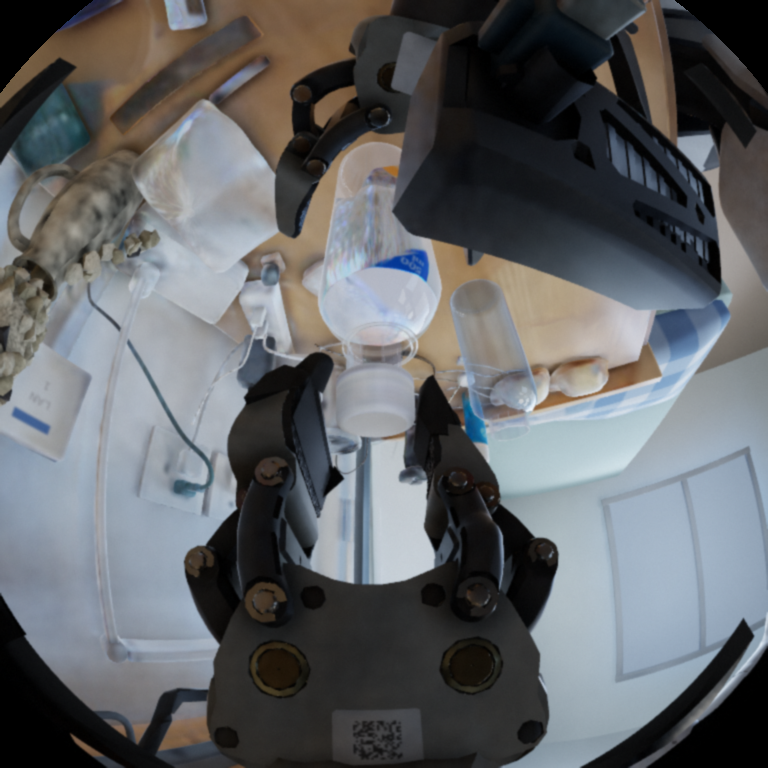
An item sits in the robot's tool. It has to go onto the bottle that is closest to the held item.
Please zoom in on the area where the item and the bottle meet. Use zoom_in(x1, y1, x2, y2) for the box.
zoom_in(300, 310, 440, 450)
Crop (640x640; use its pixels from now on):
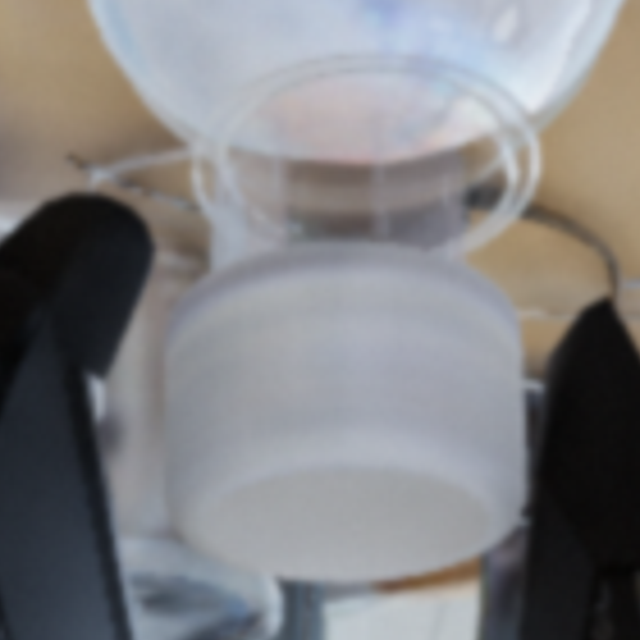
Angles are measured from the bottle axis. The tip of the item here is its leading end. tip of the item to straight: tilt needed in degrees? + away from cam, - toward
+1.5°
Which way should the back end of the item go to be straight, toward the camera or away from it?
Toward the camera, by 1.5°.
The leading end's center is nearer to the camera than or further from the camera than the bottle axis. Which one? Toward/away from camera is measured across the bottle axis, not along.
nearer
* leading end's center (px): [343, 335]
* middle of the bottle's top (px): [342, 306]
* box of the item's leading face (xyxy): [165, 239, 520, 413]
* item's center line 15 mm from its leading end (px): [345, 499]
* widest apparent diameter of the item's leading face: 354 px
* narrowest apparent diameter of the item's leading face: 175 px
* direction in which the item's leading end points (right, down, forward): [-0.03, -0.87, 0.49]
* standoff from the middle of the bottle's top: 7 mm
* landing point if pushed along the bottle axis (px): [342, 262]
